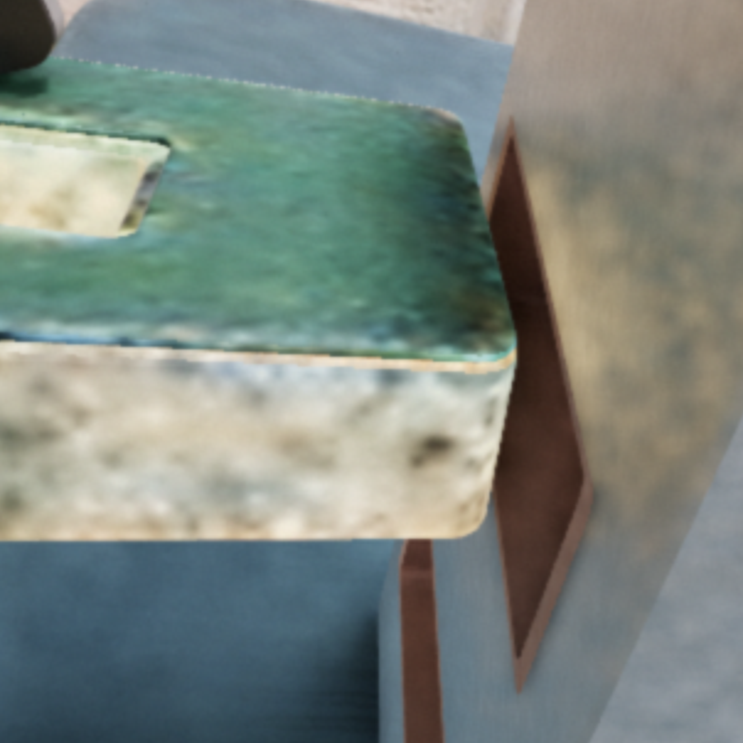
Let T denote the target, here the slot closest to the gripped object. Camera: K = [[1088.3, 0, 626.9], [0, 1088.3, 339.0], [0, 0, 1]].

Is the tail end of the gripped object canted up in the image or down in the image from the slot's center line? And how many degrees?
3 degrees down
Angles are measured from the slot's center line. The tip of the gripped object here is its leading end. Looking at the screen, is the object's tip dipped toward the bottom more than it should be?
No
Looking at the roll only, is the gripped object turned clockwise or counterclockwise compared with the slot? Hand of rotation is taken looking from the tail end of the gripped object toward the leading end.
counterclockwise
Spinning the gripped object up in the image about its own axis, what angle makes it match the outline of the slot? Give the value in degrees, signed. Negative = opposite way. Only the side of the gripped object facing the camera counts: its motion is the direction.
-5
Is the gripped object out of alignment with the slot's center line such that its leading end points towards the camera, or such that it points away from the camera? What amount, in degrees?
1 degree towards
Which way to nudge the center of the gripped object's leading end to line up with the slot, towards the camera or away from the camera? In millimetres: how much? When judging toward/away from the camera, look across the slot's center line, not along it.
9 mm towards
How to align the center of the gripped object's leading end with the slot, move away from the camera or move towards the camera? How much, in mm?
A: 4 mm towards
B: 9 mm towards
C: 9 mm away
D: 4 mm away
B
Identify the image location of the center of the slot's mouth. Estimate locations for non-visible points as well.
[513, 362]
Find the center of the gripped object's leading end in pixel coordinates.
[476, 298]
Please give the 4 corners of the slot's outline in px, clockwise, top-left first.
[511, 131], [585, 482], [517, 664], [470, 291]
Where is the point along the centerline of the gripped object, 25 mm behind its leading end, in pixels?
[289, 283]
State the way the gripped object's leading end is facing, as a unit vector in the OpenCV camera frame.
[0.95, 0.07, 0.30]
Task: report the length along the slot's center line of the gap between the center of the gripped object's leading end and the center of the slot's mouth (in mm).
4
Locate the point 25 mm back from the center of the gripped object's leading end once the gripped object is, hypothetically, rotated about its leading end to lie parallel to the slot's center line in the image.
[289, 274]
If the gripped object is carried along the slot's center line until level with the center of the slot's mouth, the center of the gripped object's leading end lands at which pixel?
[506, 301]
